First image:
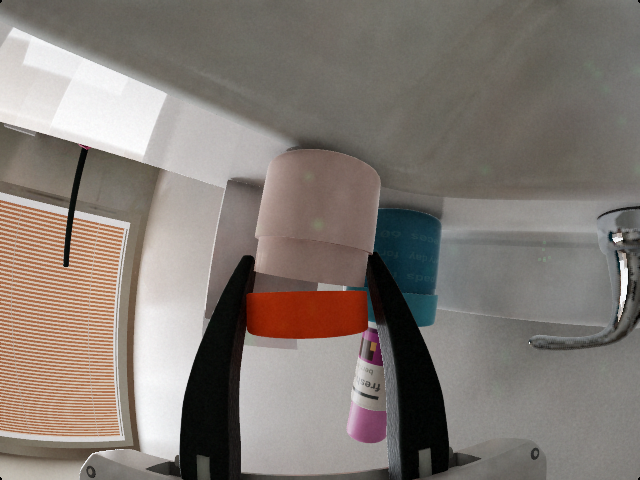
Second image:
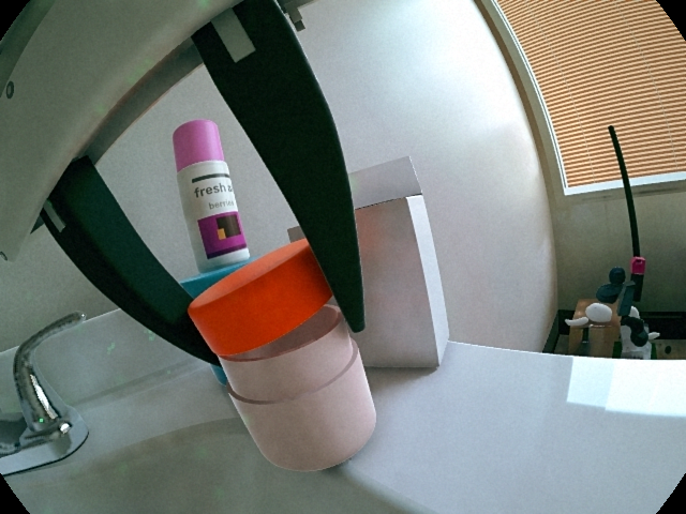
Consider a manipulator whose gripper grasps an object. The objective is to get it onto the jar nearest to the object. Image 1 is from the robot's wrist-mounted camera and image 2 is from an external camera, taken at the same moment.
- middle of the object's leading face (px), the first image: x=306, y=294
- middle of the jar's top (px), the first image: x=308, y=279
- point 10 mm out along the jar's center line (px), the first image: x=305, y=300
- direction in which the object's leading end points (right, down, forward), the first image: [-0.03, -0.97, 0.23]
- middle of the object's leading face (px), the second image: x=273, y=310
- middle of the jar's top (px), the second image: x=278, y=328
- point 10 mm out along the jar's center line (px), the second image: x=270, y=304
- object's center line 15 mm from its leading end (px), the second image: x=253, y=276
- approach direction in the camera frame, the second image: [0.25, 0.96, 0.13]
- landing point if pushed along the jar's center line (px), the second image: x=279, y=327
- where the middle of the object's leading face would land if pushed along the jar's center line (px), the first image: x=308, y=279
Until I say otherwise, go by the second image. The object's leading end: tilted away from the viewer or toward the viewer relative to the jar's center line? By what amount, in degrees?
away, 2.1 deg
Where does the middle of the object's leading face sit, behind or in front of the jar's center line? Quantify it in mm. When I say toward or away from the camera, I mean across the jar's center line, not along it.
behind, 1 mm
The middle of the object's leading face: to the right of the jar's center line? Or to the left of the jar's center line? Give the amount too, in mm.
0 mm
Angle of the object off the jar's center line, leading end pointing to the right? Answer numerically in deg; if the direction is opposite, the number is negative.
11.9
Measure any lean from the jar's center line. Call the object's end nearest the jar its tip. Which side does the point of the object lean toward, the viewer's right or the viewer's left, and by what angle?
The viewer's right, 11.9°
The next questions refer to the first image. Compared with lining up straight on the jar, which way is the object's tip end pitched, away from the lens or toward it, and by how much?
Away from the lens, 7.3°
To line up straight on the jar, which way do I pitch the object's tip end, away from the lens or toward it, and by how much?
Toward the lens, 7.3°
